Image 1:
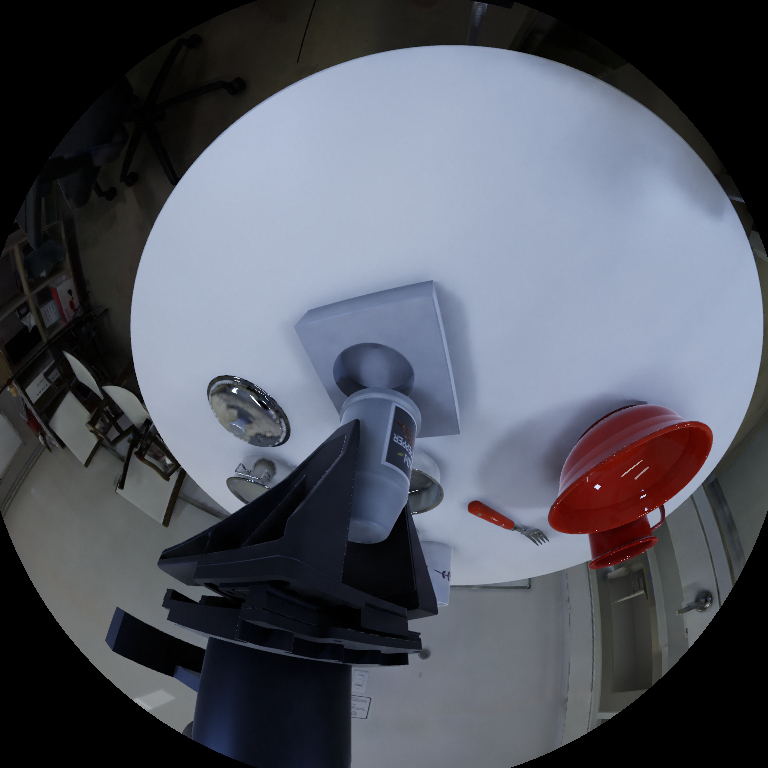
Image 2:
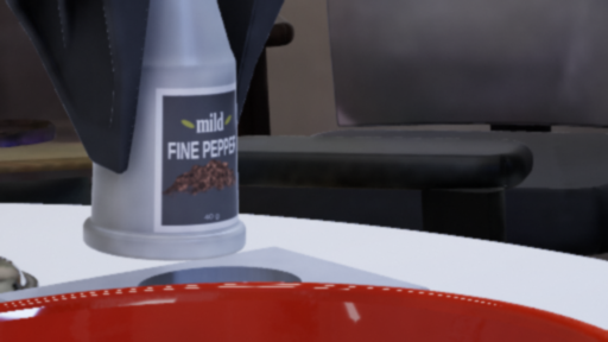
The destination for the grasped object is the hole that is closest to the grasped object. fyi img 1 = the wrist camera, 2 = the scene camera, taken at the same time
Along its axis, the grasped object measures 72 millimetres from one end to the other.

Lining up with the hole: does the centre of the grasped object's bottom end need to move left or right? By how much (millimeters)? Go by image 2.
Right, 15.1 mm
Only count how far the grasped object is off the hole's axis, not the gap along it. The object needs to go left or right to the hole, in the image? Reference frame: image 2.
Right
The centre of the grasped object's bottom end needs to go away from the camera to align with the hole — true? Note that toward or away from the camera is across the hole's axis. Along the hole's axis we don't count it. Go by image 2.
Yes
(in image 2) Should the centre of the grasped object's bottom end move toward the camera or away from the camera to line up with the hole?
Away
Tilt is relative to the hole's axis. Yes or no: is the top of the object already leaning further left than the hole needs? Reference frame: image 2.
no
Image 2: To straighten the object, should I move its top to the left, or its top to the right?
Top to the left
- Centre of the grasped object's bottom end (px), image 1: (380, 417)
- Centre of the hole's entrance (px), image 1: (372, 377)
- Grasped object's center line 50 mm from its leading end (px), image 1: (364, 490)
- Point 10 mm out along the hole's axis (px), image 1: (369, 388)
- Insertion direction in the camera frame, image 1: [0.16, -0.63, 0.76]
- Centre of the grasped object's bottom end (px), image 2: (164, 244)
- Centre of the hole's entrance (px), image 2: (219, 284)
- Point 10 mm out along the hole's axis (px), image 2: (218, 250)
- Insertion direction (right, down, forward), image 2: [0.03, 0.99, 0.17]
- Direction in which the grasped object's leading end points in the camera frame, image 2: [-0.03, 0.99, 0.17]
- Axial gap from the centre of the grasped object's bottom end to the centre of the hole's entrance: 14.7 mm
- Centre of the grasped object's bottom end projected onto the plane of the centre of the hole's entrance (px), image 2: (166, 295)
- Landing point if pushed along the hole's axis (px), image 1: (384, 400)
